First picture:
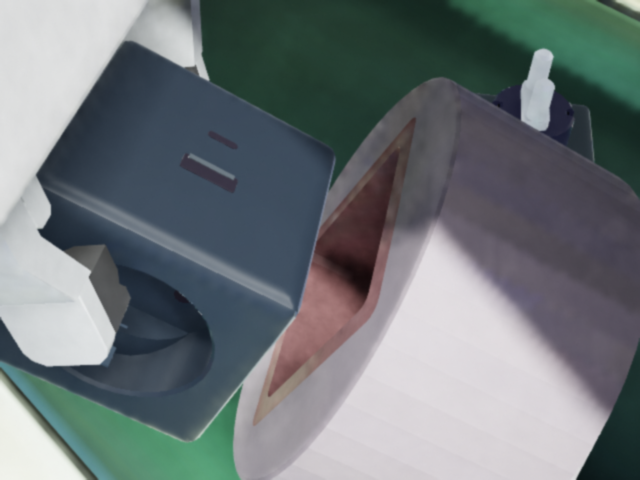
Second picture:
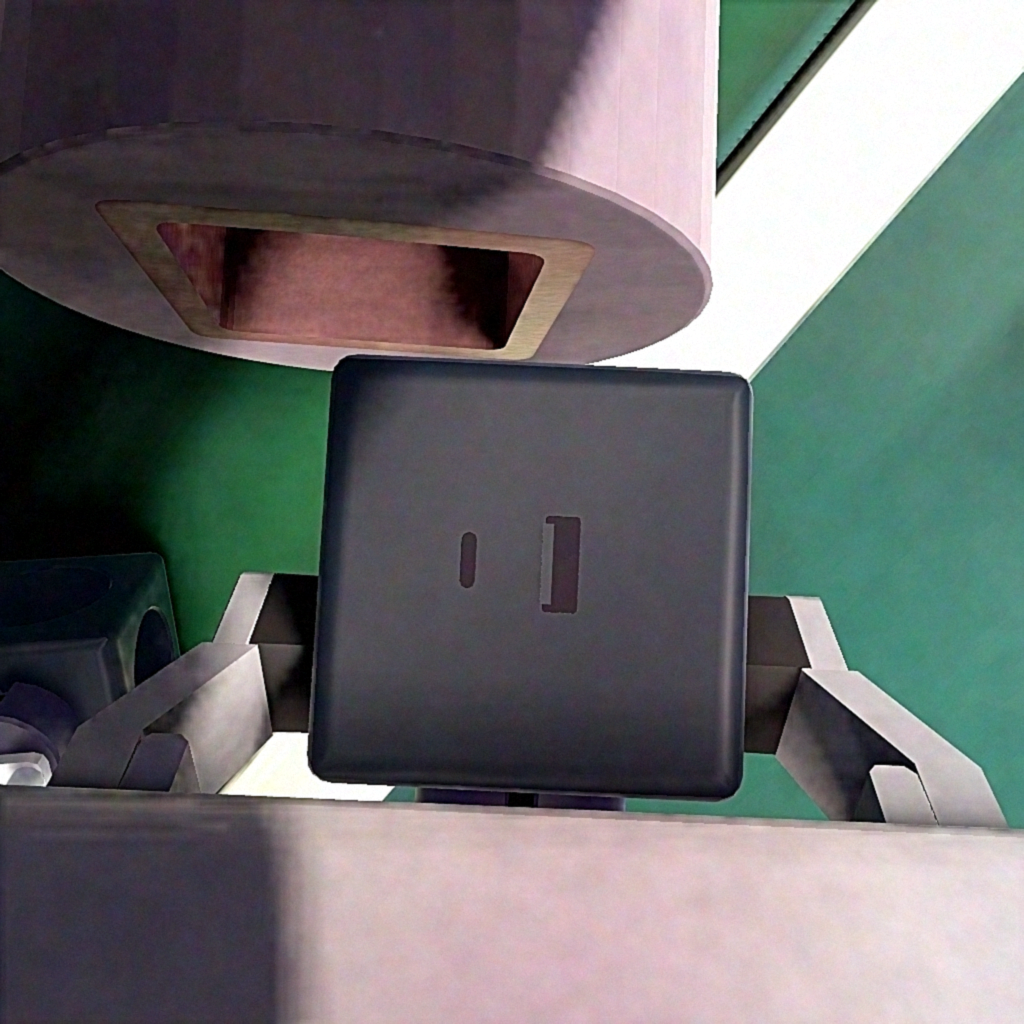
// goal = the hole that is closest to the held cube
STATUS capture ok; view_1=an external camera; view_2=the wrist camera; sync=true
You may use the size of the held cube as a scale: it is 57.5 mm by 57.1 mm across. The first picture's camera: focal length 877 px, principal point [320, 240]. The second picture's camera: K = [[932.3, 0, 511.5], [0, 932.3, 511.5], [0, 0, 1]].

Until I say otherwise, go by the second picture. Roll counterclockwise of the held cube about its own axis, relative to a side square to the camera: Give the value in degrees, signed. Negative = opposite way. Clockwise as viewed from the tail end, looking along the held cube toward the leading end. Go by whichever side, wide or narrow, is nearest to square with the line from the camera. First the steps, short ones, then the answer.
Across its leading end, its midline runs from [370, 388] to [706, 404]
Square to the camera, that would run from [371, 389] to [707, 403]
So it's rolled about 1° clockwise
Answer: -1
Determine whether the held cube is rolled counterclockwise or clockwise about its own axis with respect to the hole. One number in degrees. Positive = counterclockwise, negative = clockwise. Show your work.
Across its leading end, its midline runs from [370, 388] to [706, 404]
Matched to the hole, that would run from [368, 383] to [700, 408]
So it's rolled about 8° counterclockwise
Answer: 8
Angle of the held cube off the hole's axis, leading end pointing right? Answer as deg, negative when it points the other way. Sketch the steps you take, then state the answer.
Leading end at [538, 396]
50 mm back along its center line: [524, 708]
If it were straight, that would be at [526, 708]
The difference has a component of 2.3 px left
At about 6.3 px/mm, that's 2.3 / 6.3 = 0.4 mm
Its tail end leans asin(0.4 / 50) = 0° that way
Answer: 0
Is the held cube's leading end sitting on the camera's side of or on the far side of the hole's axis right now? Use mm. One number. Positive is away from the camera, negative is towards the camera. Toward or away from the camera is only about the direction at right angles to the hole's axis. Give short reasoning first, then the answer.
The second picture: leading end at [538, 396], hole at [360, 297]
The first picture: leading end at [271, 298], hole at [333, 272]
Let g be the gap along the axis, d the offset away from the second picture's camera, and s the offset to the right in the second picture
s ≈ 30.8 mm
In the second picture it looks 12.9 mm out along the axis: 0.96 g + 0.3 d - 0.03 s = 12.9
In the first picture it looks 12.2 mm across the axis (down is positive): 0.69 d + 0.73 s = 12.2
Solving: g = 19.1 mm, d = -14.9 mm
Answer: -14.9
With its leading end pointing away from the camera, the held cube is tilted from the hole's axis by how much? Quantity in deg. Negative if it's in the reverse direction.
0
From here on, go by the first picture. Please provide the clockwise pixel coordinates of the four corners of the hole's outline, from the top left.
[402, 141], [366, 303], [265, 401], [309, 249]
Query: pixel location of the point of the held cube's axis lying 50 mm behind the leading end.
[75, 202]
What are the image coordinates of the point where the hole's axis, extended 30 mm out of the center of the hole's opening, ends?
[237, 223]
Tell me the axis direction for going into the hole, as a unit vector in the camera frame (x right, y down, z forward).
[0.87, 0.44, 0.22]
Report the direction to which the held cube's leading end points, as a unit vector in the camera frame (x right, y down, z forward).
[0.87, 0.45, 0.21]
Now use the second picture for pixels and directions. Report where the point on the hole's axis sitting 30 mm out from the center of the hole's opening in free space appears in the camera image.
[351, 465]
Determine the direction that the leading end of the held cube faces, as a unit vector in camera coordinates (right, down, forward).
[0.05, -1.00, 0.08]
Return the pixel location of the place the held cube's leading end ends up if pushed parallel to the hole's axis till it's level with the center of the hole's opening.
[543, 282]
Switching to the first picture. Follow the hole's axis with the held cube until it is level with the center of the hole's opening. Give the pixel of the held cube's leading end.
[340, 332]
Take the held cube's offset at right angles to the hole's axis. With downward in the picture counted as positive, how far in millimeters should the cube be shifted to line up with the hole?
-13.1 mm
